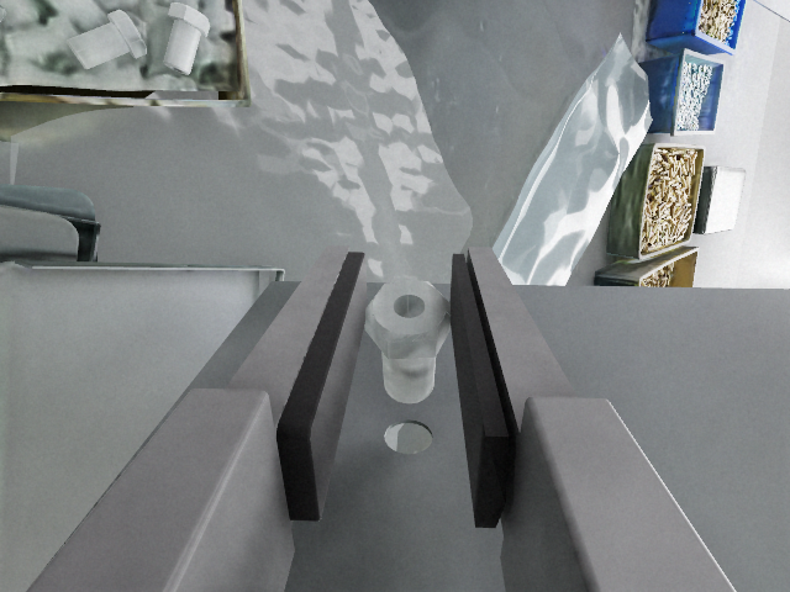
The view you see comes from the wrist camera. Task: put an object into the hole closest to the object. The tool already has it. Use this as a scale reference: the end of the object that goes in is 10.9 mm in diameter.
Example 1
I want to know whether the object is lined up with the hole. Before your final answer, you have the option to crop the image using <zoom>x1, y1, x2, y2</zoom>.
<zoom>270, 240, 600, 570</zoom>
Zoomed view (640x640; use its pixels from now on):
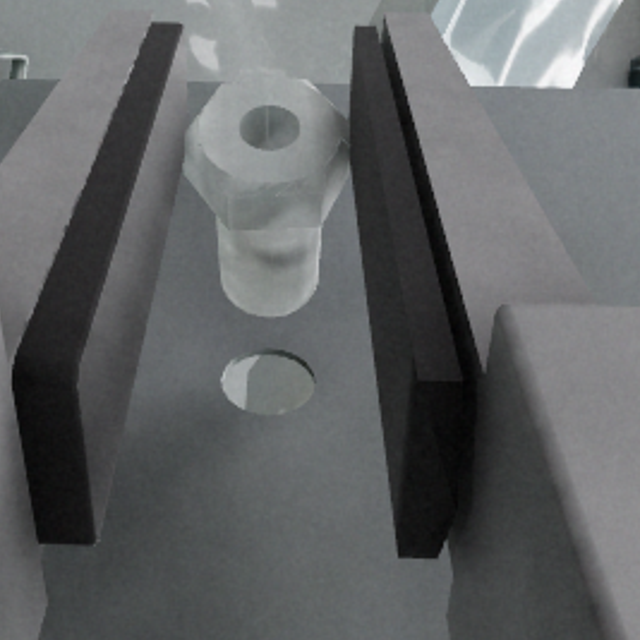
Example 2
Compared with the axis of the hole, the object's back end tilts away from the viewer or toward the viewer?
toward
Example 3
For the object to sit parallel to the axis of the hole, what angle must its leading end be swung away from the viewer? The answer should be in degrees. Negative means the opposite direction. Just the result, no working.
-21
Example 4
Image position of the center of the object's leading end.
[269, 277]
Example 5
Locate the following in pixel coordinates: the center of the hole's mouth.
[268, 380]
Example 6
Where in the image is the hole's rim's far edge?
[268, 349]
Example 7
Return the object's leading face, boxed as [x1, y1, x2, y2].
[220, 238, 317, 320]
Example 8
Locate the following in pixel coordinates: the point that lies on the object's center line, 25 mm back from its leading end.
[269, 127]
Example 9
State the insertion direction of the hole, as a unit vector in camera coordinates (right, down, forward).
[0.01, 0.91, 0.42]
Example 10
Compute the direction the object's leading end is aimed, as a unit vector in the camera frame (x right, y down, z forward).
[0.02, 0.70, 0.71]
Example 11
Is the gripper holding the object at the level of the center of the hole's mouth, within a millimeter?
no
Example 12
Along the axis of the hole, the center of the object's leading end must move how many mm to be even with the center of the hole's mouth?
15.3 mm
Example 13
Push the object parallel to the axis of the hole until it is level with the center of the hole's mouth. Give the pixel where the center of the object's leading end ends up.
[268, 382]
